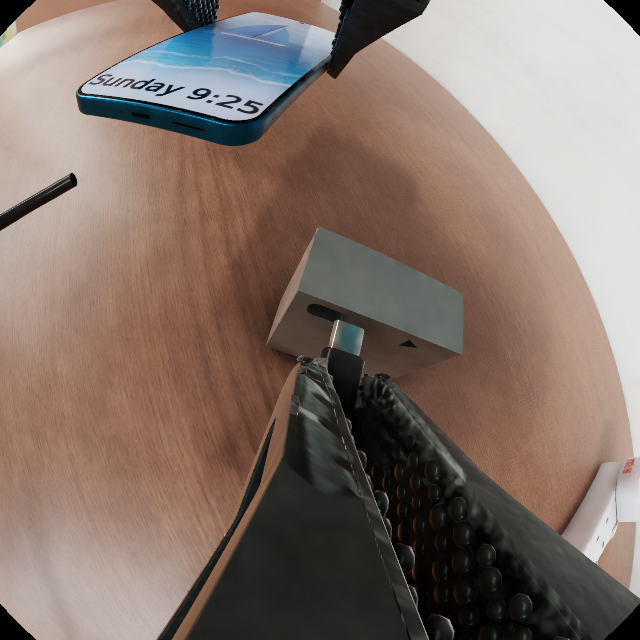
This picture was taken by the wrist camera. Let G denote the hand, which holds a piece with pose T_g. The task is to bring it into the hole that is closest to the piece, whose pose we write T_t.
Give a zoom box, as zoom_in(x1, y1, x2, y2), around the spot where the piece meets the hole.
zoom_in(290, 280, 440, 430)
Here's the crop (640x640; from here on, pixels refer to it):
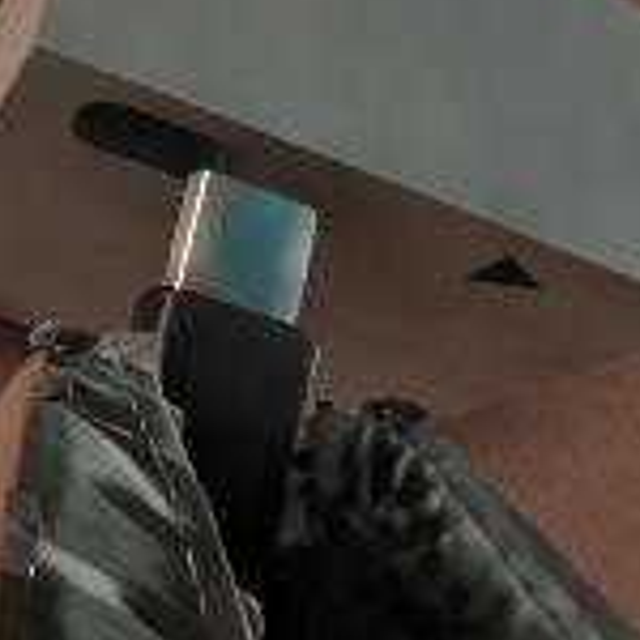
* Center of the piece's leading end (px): (254, 193)
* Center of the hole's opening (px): (161, 146)
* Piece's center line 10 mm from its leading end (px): (219, 350)
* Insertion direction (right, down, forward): [0.23, -0.88, 0.42]
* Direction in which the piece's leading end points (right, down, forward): [0.24, -0.89, 0.38]
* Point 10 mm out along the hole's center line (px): (124, 289)
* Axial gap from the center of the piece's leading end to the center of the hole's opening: 3 mm
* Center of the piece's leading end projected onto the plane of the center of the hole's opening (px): (265, 144)
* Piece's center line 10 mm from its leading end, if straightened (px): (221, 349)
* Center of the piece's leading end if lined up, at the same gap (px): (149, 192)
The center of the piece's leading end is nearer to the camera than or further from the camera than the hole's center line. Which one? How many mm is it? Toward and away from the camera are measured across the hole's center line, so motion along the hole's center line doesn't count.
3 mm nearer
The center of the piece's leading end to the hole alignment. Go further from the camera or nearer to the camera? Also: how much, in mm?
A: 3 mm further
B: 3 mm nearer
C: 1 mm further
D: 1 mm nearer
A
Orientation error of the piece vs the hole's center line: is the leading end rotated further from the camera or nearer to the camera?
Nearer
